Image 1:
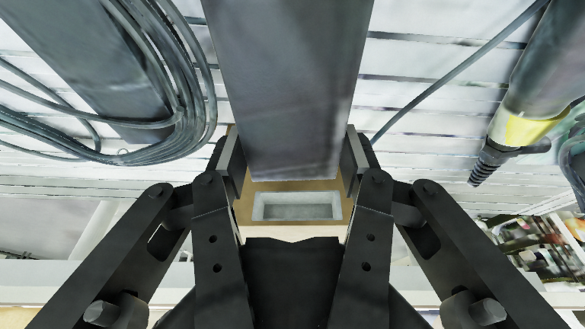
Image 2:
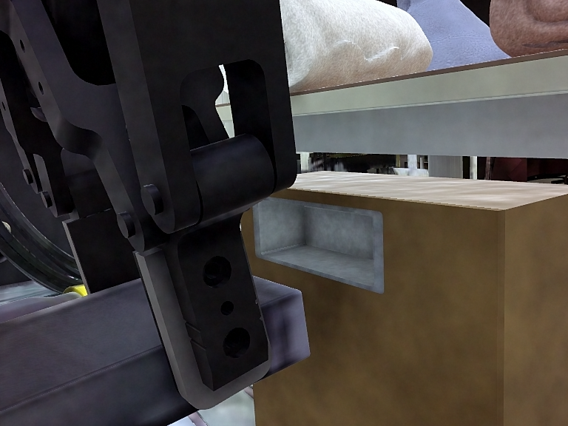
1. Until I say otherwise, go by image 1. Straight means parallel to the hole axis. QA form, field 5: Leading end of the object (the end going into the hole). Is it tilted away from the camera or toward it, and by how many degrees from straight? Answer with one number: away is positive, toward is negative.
-6°
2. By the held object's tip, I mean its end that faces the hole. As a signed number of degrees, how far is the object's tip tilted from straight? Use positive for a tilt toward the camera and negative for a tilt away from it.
+6°
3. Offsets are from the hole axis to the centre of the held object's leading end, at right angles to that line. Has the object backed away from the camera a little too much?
Yes
